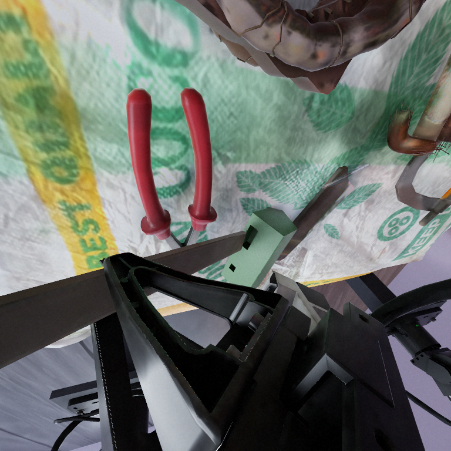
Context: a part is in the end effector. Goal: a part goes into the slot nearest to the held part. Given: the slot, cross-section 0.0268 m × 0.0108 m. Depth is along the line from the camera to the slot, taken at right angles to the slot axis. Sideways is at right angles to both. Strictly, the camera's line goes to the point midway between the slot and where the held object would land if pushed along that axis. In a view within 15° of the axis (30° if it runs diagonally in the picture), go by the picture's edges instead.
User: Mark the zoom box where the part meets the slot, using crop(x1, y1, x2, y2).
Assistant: crop(160, 190, 270, 300)
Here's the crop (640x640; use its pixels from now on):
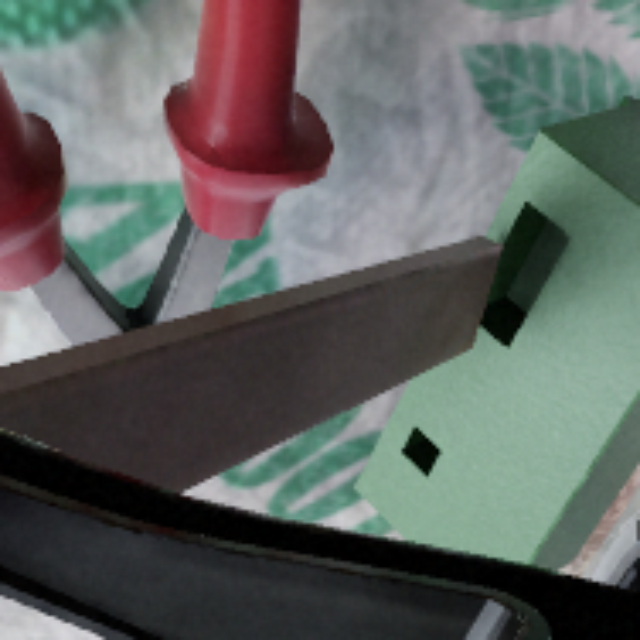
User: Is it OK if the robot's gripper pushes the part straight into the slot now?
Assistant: Not yet. Tilt the part's back end 11° farther from the camera, pivoting on its leading end. Roll it 15° clockwise, as seen from its back end. Shift the part 6 mm closer to the camera. Then guide it straight in.
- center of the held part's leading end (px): [477, 293]
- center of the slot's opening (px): [516, 276]
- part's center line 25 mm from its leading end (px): [413, 318]
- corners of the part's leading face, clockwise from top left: [482, 235], [505, 245], [473, 350], [450, 340]
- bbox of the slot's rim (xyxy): [466, 200, 571, 350]
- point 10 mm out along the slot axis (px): [485, 290]
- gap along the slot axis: 5 mm
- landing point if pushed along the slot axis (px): [493, 286]
